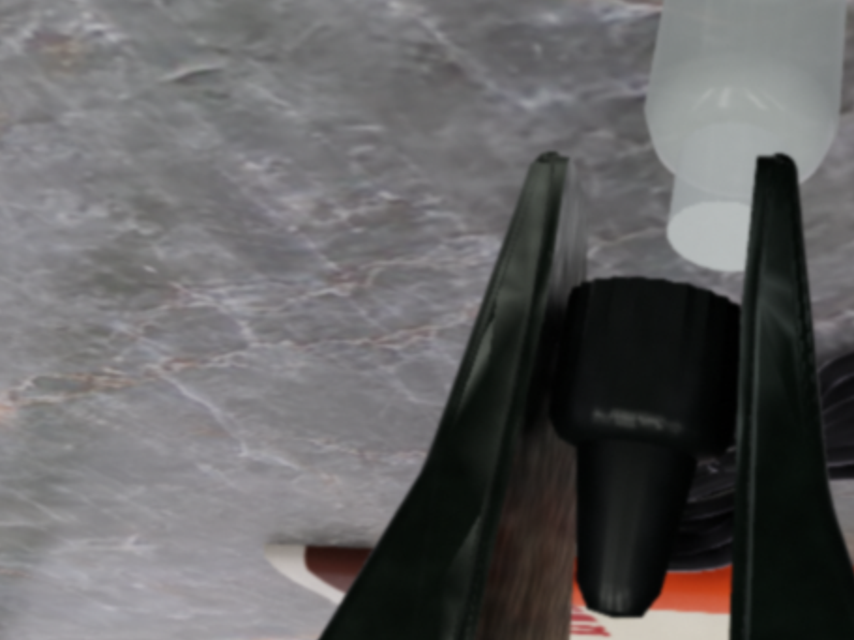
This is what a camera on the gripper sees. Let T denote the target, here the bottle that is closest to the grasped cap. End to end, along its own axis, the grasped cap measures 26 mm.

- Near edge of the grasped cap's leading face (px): (659,277)
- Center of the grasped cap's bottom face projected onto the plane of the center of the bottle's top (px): (679,166)
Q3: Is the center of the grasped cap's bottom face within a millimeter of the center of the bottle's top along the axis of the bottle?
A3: No
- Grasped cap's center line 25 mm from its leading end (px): (615,606)
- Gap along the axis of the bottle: 15.3 mm
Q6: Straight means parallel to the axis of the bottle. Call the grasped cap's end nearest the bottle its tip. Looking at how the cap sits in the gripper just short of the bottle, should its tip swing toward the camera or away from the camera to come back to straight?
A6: Its tip should swing 14.2° away from the camera.
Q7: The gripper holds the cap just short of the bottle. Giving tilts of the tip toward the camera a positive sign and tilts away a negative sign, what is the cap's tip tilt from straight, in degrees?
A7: +14.2°
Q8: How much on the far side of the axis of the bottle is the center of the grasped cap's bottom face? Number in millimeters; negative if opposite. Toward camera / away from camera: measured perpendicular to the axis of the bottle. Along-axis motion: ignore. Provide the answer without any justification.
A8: -10.2
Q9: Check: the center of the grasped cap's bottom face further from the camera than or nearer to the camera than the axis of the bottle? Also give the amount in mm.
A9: Nearer, 10.2 mm
